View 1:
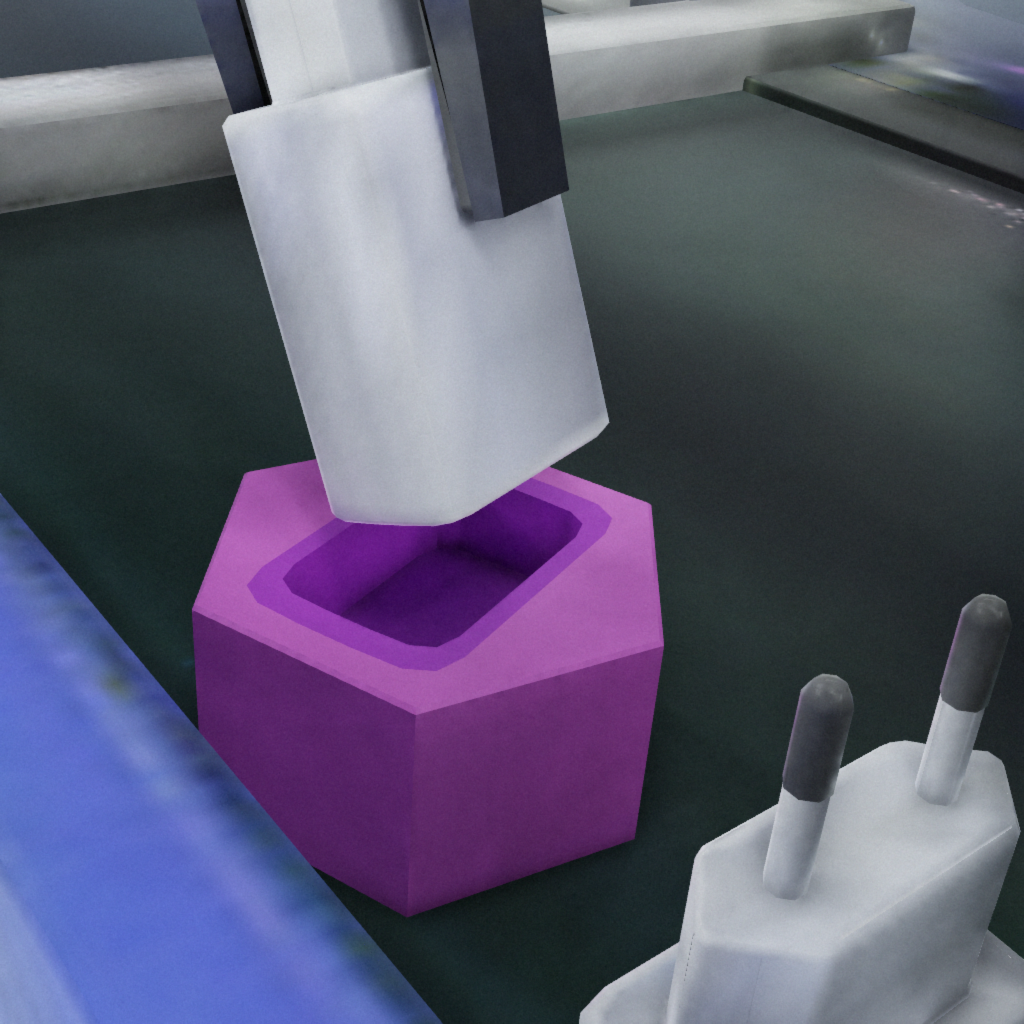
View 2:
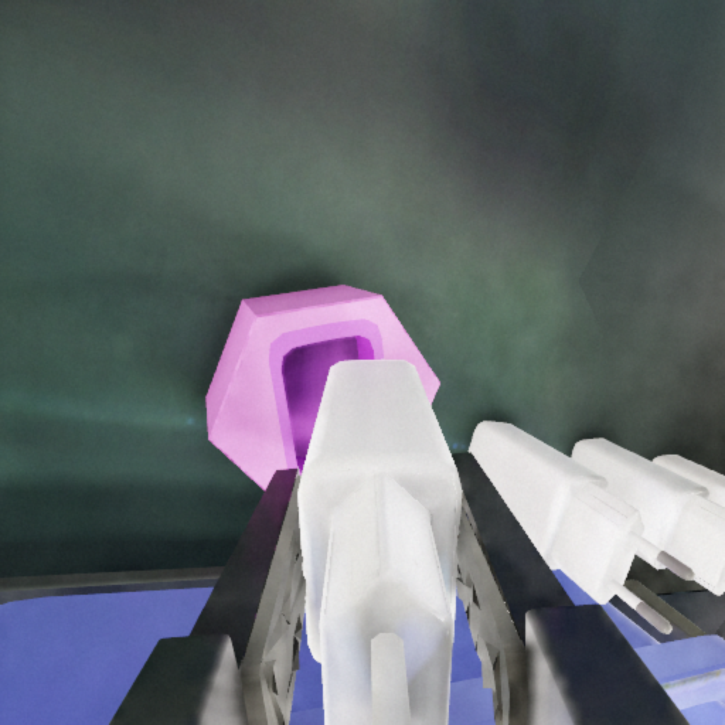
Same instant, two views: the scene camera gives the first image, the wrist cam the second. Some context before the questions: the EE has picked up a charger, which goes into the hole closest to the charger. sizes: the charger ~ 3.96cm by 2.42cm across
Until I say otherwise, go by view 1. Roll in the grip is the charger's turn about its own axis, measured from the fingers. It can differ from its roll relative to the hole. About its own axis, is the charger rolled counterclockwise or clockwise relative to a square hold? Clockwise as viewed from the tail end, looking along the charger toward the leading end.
clockwise

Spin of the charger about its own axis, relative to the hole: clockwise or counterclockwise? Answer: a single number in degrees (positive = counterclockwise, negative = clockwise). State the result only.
-5

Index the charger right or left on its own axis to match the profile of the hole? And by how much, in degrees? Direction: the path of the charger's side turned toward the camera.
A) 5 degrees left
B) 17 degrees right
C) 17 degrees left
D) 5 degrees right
D

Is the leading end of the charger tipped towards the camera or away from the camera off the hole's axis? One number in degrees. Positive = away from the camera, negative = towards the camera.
-13

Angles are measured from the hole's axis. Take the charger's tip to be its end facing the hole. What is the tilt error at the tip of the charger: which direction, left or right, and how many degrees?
Right, 17°

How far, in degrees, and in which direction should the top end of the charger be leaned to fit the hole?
17° to the right

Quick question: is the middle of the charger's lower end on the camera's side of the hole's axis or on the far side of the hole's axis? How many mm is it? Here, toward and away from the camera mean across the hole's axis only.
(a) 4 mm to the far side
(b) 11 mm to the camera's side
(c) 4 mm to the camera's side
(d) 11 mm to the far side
c

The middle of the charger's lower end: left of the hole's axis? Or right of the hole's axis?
right
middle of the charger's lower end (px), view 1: (475, 473)
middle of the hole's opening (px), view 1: (439, 550)
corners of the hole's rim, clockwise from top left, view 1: (266, 583), (442, 462), (595, 519), (434, 658)
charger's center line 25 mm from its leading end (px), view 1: (433, 300)
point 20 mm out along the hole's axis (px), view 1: (444, 431)
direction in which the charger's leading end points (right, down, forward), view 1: [0.22, 0.92, 0.31]
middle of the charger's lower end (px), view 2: (373, 426)
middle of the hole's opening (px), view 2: (335, 409)
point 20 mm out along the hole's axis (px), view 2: (358, 435)
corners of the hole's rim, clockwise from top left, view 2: (278, 349), (372, 331), (383, 459), (300, 484)
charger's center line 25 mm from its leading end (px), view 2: (375, 474)
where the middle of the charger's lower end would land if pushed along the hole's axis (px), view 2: (354, 407)
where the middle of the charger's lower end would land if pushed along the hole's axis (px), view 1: (470, 566)
